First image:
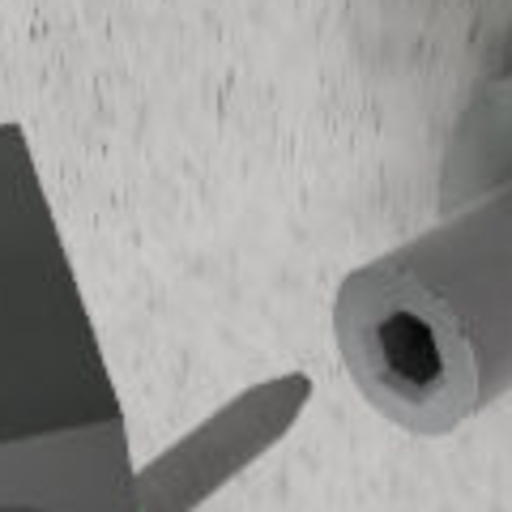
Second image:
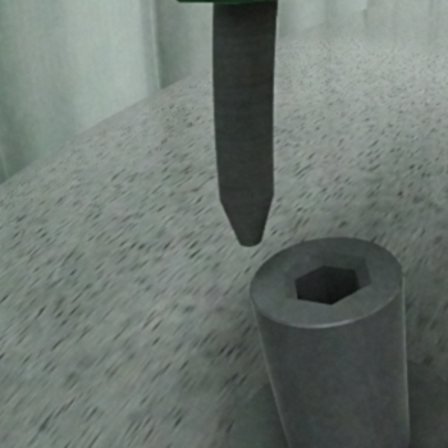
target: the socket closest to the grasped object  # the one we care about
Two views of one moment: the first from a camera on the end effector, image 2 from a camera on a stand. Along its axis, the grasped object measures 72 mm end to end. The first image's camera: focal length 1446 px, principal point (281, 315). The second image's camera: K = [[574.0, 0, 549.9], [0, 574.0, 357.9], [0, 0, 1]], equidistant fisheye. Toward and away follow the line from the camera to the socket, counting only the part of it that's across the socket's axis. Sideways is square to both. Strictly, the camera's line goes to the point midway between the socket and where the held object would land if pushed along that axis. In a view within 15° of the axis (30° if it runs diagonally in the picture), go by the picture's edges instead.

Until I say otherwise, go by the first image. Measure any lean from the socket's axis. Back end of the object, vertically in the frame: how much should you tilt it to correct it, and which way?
5°, up
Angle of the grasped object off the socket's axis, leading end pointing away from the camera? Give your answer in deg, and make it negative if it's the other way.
+3
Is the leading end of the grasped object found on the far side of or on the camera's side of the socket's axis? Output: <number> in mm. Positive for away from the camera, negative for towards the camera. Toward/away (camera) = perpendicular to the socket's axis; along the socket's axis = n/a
+9.1
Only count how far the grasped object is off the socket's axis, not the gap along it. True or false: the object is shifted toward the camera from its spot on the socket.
False
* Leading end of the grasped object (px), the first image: (303, 382)
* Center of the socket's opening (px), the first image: (400, 352)
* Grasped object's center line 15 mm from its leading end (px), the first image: (219, 447)
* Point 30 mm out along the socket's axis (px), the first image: (210, 472)
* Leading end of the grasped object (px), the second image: (250, 241)
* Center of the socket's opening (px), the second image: (326, 275)
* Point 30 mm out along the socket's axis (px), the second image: (312, 59)
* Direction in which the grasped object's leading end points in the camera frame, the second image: [-0.23, 0.70, 0.67]
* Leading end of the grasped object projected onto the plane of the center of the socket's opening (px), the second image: (259, 289)
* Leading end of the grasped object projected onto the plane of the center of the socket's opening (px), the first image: (346, 355)
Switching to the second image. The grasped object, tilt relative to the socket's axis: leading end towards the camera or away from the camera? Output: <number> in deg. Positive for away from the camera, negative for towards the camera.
+4
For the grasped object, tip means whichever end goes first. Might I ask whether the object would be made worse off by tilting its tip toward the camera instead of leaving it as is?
No
